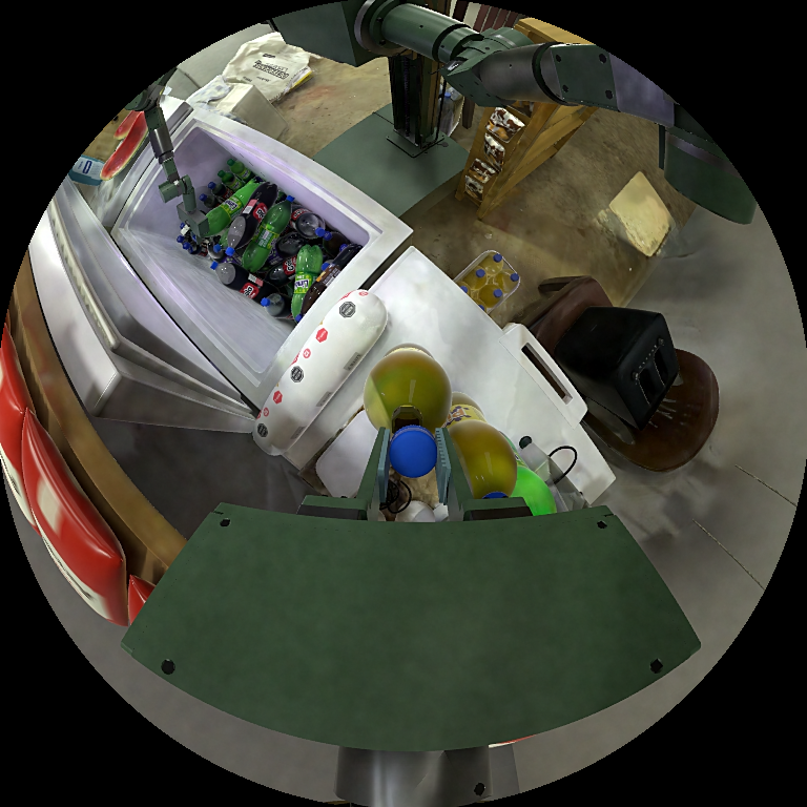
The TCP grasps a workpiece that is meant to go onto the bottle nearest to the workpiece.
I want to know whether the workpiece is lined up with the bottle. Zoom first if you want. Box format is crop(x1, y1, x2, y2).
crop(350, 370, 460, 480)
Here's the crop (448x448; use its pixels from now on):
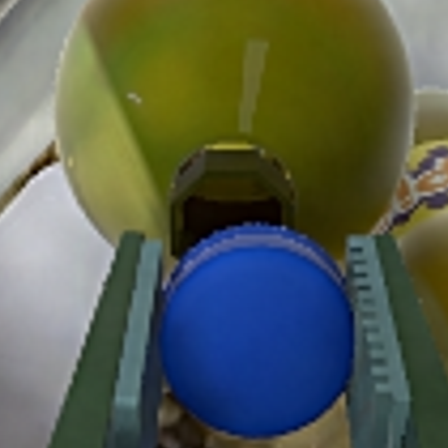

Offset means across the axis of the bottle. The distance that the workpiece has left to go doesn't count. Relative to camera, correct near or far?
Near

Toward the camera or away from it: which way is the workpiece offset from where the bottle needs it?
Away

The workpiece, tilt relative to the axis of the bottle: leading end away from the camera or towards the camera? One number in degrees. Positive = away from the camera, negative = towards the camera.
+13

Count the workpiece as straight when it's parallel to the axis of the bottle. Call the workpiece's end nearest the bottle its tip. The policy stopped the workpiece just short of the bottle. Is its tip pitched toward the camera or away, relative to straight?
Its tip is pitched away from the camera.
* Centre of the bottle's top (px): (232, 229)
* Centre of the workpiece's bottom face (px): (256, 321)
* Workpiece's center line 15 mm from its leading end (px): (258, 341)
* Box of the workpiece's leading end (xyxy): [160, 225, 353, 414]
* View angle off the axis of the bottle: 20°
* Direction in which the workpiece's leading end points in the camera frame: [0.02, -0.04, 1.00]
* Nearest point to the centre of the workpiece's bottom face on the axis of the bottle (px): (231, 306)
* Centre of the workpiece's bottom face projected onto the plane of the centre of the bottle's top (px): (254, 243)
